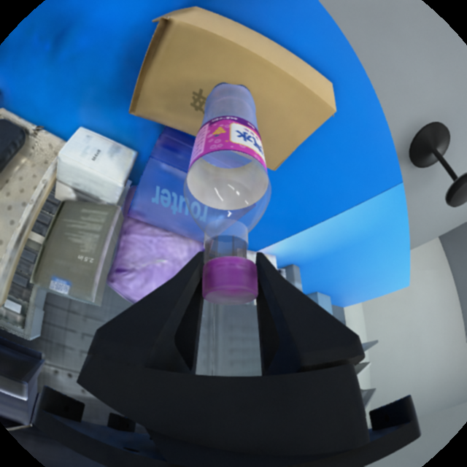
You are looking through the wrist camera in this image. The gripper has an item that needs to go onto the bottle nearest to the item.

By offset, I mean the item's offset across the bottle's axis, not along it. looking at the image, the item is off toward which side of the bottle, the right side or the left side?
the right side

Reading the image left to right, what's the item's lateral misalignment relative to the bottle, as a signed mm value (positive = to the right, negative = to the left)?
+2.4 mm

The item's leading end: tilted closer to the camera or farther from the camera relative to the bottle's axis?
farther

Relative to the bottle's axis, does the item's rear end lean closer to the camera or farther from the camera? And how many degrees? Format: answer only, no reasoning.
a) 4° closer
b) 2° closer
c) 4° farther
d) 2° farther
a
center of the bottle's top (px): [225, 265]
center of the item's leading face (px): [229, 269]
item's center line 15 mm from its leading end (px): [230, 294]
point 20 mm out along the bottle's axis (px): [225, 300]
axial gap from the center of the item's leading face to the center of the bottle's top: 1.5 mm
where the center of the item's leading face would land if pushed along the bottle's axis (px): [229, 266]
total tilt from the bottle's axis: 4°
